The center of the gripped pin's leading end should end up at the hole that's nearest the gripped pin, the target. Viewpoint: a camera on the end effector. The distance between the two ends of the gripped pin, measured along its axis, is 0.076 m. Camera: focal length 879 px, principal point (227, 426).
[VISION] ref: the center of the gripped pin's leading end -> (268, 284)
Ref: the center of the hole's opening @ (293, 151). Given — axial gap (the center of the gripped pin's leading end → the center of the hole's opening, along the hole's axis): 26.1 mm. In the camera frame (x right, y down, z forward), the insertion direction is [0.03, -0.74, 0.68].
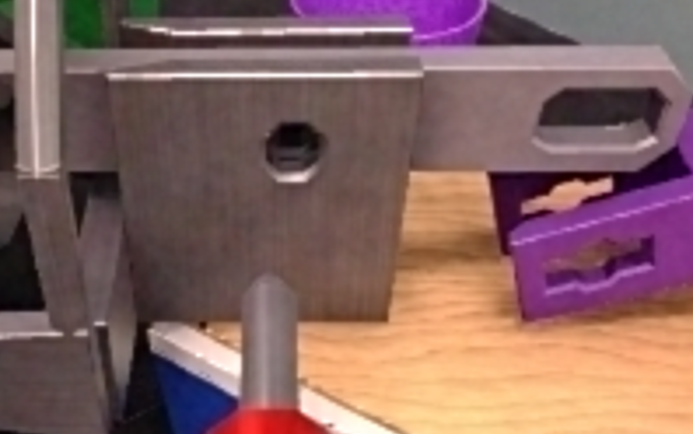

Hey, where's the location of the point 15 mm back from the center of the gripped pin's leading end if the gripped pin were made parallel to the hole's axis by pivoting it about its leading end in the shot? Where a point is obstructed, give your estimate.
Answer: (269, 350)
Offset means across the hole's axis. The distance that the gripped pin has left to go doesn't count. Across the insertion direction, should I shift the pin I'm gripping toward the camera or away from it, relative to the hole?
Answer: I should shift it toward the camera.
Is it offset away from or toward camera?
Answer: Away
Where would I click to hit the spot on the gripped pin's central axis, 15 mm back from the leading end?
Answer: (269, 351)
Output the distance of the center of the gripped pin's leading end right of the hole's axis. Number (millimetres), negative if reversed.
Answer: -4.4
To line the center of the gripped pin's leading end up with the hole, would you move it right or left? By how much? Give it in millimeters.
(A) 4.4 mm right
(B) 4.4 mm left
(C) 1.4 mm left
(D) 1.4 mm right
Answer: A
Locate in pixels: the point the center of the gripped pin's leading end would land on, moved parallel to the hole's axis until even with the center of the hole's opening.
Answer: (268, 190)
